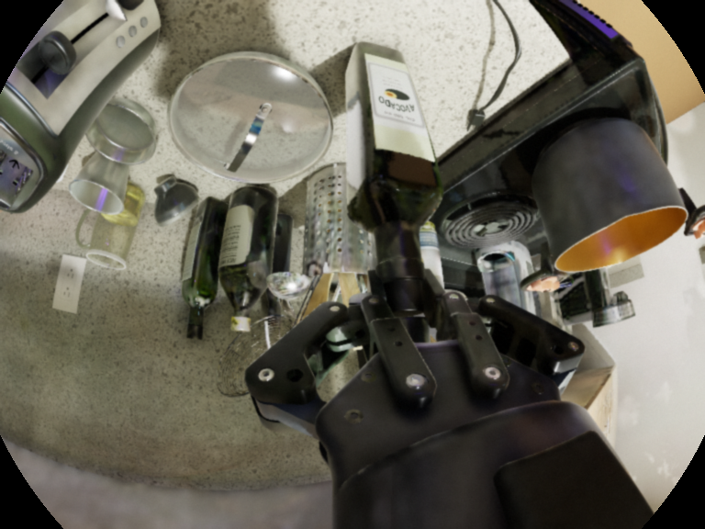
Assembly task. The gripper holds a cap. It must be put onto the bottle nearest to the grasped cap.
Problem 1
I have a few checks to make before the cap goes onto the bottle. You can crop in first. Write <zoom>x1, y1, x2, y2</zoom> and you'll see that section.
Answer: <zoom>350, 260, 450, 360</zoom>
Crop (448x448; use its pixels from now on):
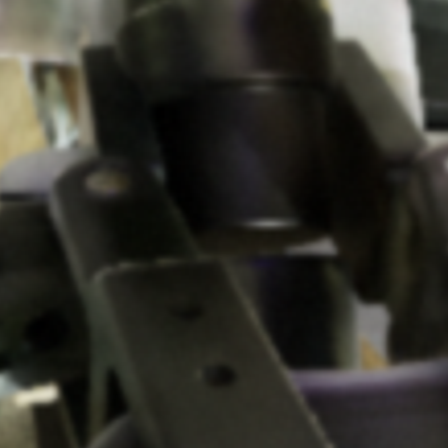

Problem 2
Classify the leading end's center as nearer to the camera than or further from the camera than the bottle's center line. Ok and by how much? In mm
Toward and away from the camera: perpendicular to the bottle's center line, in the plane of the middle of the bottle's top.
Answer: Can't tell exactly from this view: somewhere between 9 mm nearer and 6 mm further. I'd look again from closer, or from another side.
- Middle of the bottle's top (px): (240, 242)
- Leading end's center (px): (240, 269)
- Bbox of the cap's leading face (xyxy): [127, 251, 353, 284]
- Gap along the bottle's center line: 3 mm
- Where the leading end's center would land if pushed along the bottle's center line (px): (238, 244)
